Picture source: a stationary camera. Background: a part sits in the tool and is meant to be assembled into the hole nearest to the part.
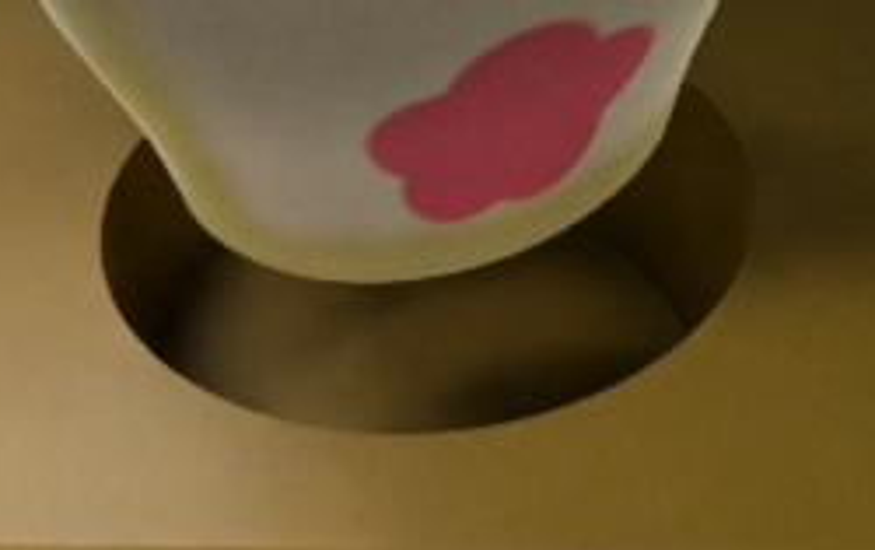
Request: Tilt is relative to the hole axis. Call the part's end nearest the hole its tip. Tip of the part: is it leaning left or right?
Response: Right.
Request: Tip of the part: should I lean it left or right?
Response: Left.
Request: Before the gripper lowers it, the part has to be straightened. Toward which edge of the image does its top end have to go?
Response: Right
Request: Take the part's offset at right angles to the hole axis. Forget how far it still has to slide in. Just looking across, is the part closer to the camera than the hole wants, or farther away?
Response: farther away
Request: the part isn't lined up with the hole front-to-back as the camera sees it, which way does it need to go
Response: forward, toward the camera
